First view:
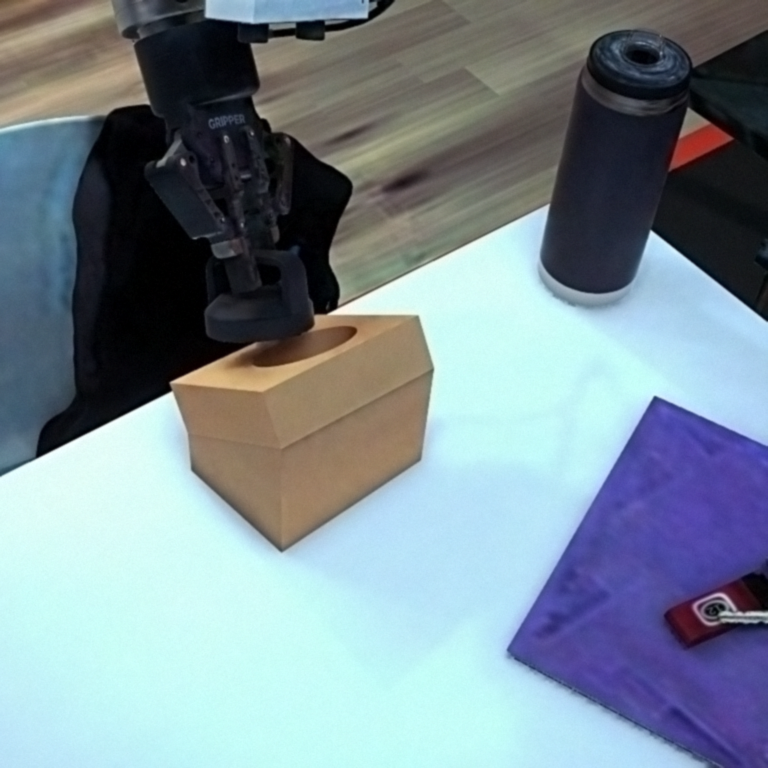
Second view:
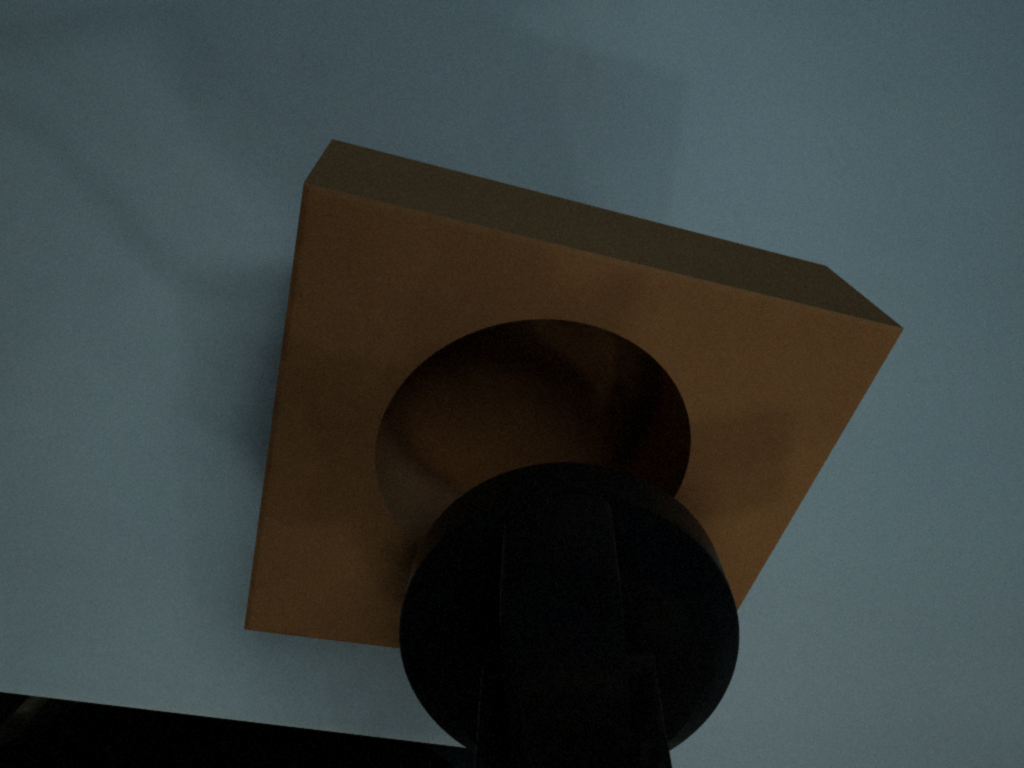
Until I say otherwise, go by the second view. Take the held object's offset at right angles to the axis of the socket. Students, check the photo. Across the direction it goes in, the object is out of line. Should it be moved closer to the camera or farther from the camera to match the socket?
Closer
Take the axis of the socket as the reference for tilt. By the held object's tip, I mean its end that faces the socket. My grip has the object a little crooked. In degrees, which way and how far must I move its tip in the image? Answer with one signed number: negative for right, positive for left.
4.9°
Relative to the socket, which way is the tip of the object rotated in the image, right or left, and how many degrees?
Right, 4.9 degrees
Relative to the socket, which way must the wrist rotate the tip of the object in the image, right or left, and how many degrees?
Left, 4.9 degrees
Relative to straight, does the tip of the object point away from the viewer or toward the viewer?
away
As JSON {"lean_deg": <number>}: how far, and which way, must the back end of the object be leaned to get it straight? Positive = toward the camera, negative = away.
{"lean_deg": -11.8}
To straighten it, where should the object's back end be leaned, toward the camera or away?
It should be leaned away from the camera.
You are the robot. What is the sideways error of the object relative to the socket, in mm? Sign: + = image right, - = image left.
+1.3 mm
